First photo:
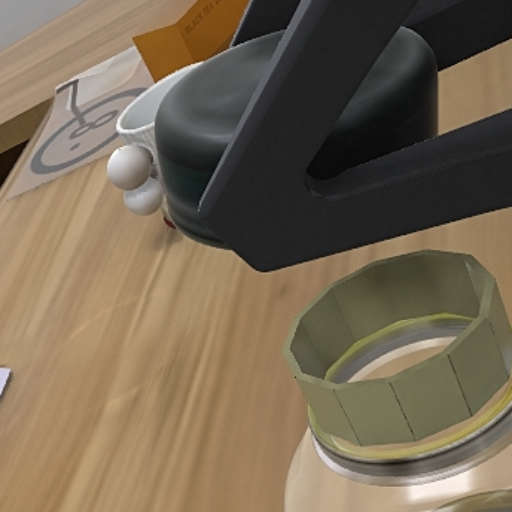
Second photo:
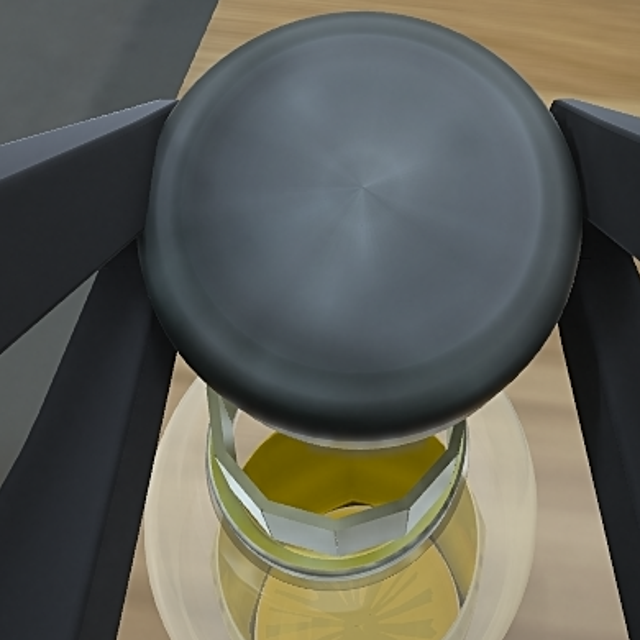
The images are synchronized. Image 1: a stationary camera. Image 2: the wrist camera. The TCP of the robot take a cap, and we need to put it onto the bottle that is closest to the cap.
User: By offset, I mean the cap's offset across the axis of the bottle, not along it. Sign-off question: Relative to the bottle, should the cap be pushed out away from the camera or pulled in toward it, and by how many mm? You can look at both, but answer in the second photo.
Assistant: In toward the camera, 4.1 mm
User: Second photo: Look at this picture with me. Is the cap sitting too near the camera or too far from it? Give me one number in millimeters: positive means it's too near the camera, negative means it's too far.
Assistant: -4.1 mm
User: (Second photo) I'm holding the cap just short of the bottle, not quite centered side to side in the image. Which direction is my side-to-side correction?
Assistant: Leftward.
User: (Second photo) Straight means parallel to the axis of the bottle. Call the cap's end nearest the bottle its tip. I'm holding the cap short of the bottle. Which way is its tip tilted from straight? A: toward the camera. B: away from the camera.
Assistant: B
